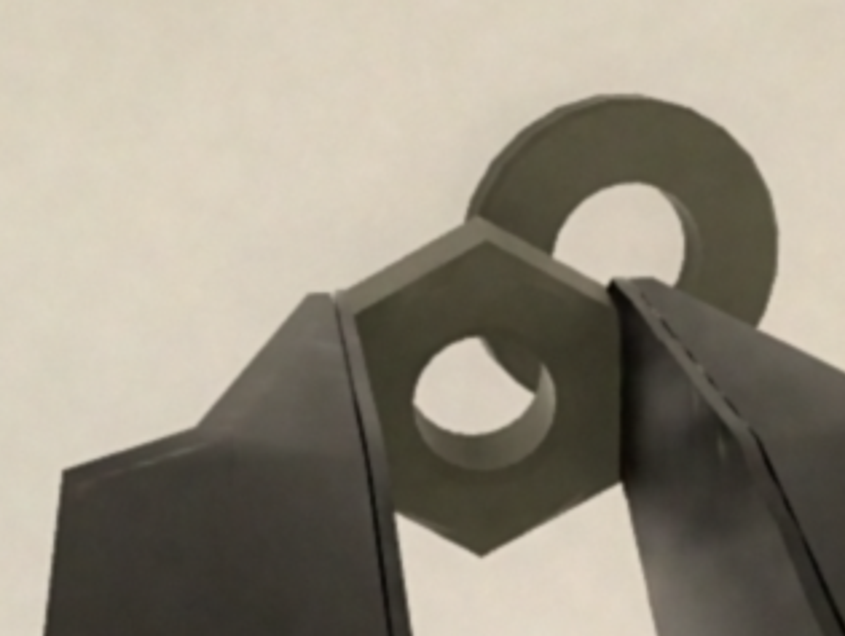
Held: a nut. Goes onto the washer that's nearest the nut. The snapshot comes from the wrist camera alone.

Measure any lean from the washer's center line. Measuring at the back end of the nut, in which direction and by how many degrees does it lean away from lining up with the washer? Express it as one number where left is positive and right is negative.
+11.6°
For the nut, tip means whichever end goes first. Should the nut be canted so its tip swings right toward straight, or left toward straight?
Left
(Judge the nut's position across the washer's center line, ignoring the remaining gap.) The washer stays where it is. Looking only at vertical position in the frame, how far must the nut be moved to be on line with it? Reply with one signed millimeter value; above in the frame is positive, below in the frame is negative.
+4 mm
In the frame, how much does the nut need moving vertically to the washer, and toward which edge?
4 mm, toward the top edge
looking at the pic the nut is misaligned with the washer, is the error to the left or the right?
to the left
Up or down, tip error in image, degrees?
Up 3.9°
